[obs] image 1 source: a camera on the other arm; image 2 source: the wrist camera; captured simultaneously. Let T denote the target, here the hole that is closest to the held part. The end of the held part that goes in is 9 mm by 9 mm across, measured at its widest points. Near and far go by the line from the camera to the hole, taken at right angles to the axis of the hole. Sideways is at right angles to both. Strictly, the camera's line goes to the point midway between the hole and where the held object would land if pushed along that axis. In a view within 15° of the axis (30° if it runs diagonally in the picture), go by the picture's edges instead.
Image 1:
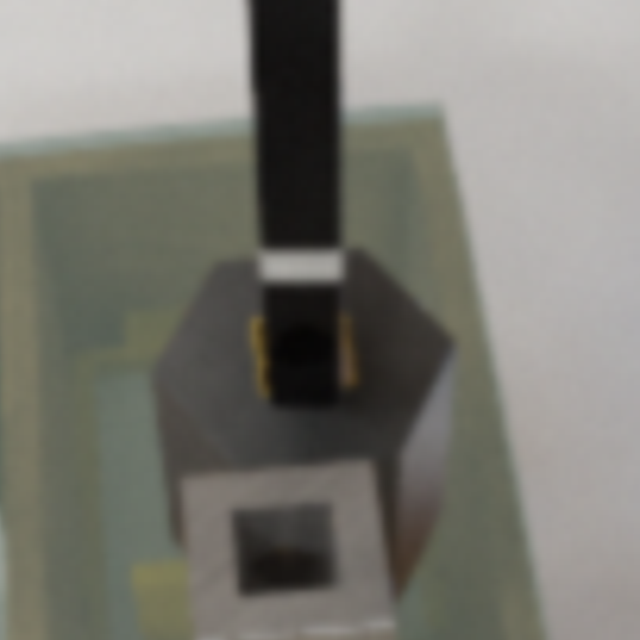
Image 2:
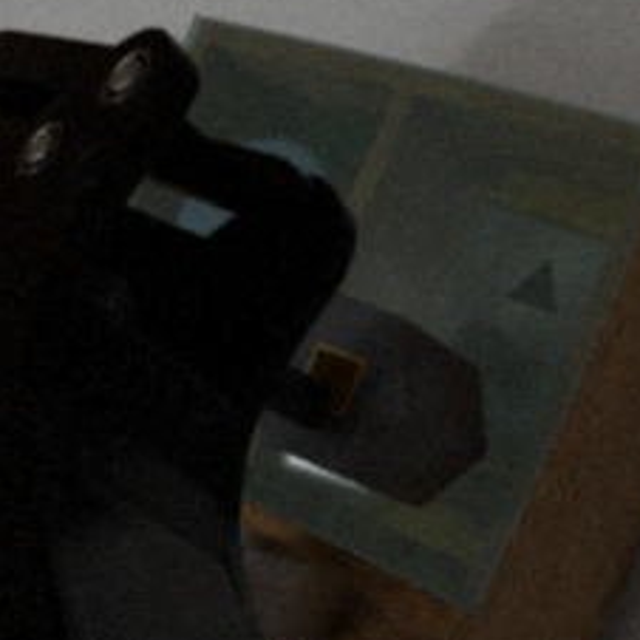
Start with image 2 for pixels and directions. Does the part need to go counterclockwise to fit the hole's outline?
Yes
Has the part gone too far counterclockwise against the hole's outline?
No
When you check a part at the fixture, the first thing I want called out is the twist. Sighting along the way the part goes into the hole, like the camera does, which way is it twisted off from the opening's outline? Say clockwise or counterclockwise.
clockwise
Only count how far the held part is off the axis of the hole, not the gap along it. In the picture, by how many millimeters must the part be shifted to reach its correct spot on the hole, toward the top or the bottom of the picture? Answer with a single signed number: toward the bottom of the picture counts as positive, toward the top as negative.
-6 mm
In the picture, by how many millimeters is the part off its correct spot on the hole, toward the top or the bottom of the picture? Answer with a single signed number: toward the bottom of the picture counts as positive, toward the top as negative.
+6 mm
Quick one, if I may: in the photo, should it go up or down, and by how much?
Up, 6 mm
